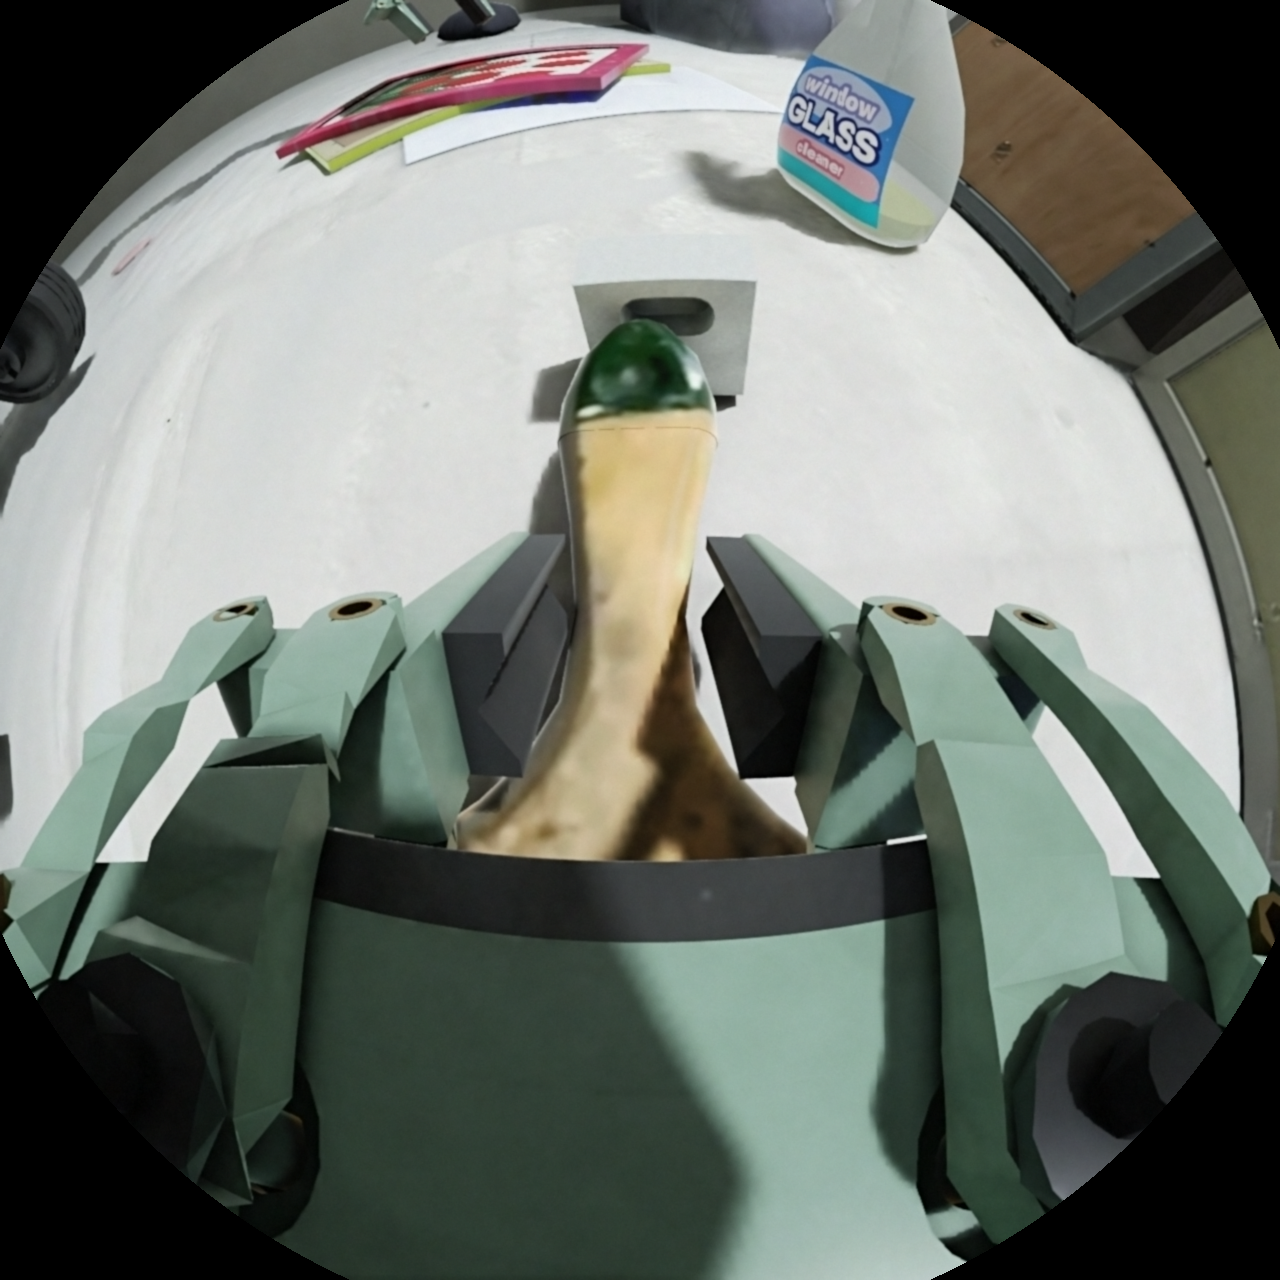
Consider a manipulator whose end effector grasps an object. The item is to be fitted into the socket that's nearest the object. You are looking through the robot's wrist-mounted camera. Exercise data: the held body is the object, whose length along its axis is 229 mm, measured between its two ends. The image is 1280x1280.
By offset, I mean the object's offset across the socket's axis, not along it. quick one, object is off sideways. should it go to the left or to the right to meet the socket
to the right
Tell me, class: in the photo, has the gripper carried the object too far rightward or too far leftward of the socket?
It has carried it too far leftward.
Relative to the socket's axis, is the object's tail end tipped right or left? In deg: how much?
Right, 1°
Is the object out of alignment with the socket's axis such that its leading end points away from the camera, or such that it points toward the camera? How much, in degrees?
Toward, 3°
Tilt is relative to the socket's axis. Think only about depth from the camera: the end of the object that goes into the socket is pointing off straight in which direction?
Toward the camera
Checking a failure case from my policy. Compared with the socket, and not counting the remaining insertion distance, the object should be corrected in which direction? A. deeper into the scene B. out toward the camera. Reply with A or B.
B
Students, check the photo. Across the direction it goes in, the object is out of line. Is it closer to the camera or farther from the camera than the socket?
Farther
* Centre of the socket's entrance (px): (667, 317)
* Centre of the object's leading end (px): (641, 322)
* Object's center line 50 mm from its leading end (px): (635, 477)
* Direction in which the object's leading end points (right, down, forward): [0.03, -0.99, 0.15]
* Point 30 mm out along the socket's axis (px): (666, 396)
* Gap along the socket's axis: 1.2 mm
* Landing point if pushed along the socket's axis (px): (641, 320)
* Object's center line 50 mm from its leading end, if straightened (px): (633, 471)
